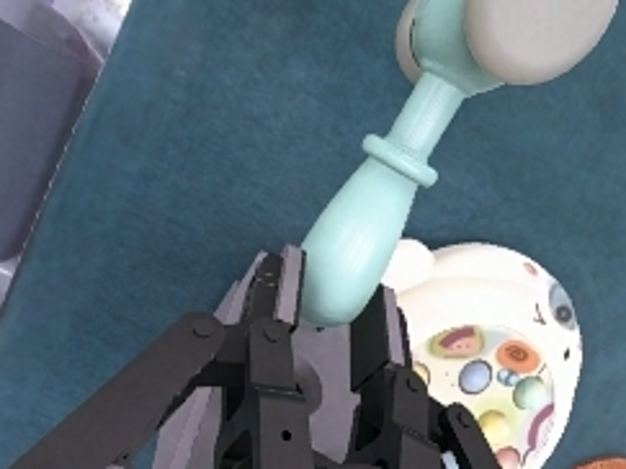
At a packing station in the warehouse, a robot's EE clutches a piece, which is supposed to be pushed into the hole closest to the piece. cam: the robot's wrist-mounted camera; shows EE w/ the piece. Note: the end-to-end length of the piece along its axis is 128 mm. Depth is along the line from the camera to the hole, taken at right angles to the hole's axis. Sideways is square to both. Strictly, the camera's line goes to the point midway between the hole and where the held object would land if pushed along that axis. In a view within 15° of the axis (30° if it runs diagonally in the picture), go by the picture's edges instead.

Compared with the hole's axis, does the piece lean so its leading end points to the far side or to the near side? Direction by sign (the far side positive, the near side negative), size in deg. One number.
-17
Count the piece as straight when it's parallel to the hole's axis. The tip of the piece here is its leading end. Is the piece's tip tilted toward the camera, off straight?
Yes.
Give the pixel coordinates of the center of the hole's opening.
[287, 381]
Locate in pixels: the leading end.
[307, 320]
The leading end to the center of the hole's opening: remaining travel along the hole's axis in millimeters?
34.0 mm
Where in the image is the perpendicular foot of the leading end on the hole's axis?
[328, 339]
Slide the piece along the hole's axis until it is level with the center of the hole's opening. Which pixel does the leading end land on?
[270, 365]
